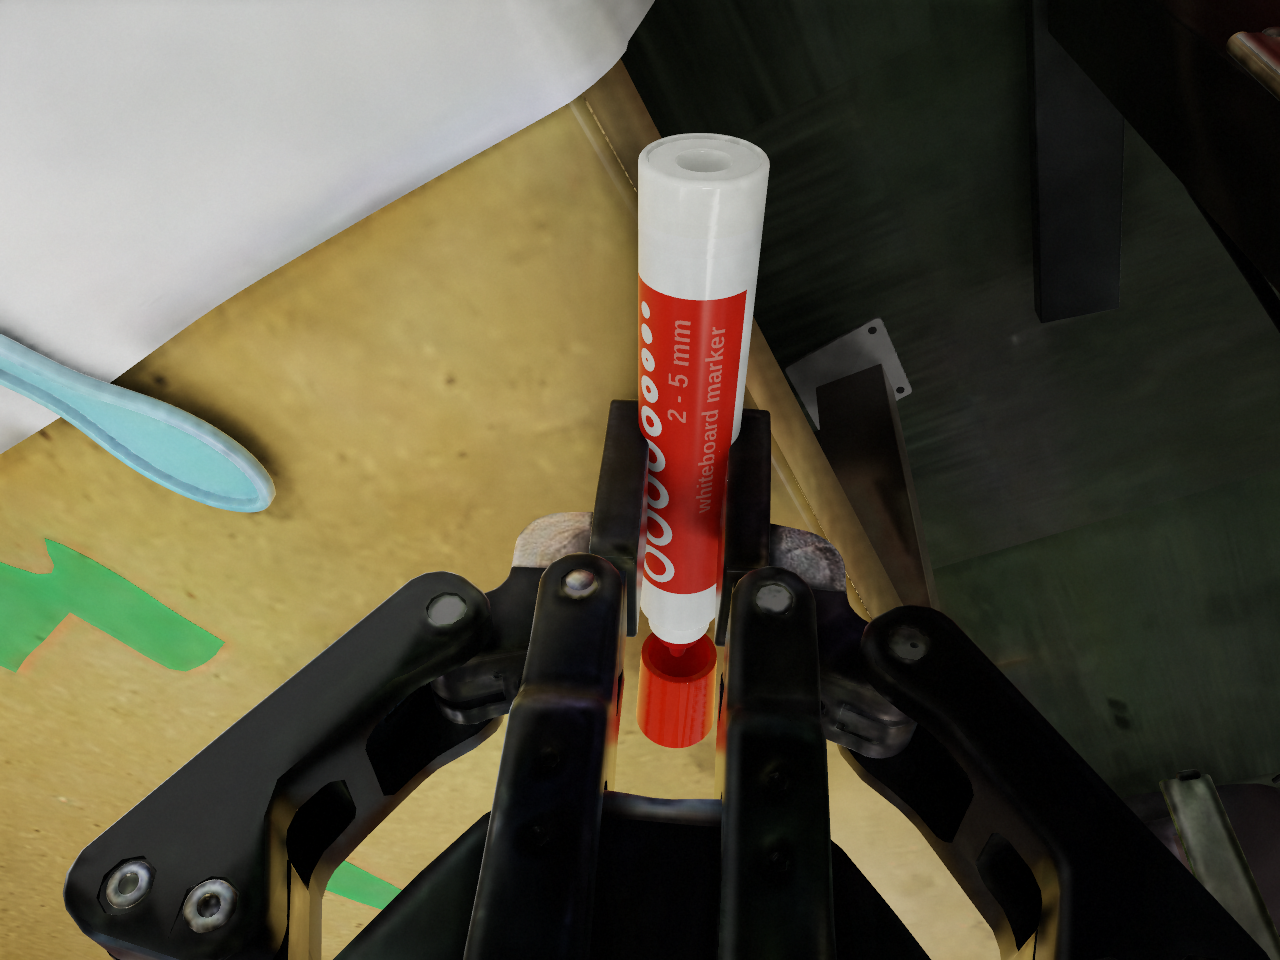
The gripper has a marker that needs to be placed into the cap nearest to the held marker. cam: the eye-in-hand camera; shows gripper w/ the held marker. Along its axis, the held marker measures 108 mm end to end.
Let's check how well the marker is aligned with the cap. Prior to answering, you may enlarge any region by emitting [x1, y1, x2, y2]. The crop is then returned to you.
[610, 530, 830, 750]
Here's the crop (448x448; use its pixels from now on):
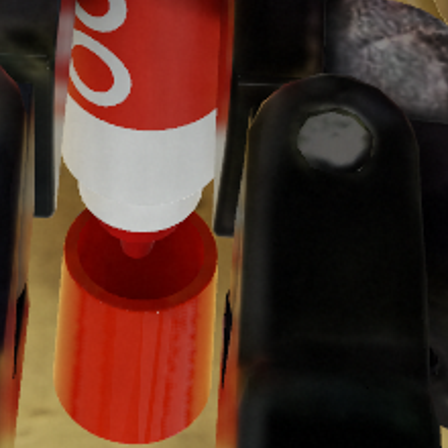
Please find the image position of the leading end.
[136, 246]
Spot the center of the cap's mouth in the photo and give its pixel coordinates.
[140, 249]
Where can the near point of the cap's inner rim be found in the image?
[137, 300]
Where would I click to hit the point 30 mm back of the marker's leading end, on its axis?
[147, 44]
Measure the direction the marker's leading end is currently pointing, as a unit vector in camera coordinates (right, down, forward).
[-0.01, 0.76, 0.66]
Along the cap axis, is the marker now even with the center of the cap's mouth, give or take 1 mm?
No
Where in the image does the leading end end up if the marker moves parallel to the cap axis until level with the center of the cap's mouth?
[135, 263]
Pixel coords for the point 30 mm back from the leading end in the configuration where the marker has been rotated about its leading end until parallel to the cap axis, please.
[150, 42]
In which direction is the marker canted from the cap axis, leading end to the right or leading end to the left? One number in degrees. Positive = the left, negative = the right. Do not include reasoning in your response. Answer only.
0
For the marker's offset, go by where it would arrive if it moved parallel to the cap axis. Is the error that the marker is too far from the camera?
No
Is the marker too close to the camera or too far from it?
Too close
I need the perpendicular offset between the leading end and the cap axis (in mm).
2 mm
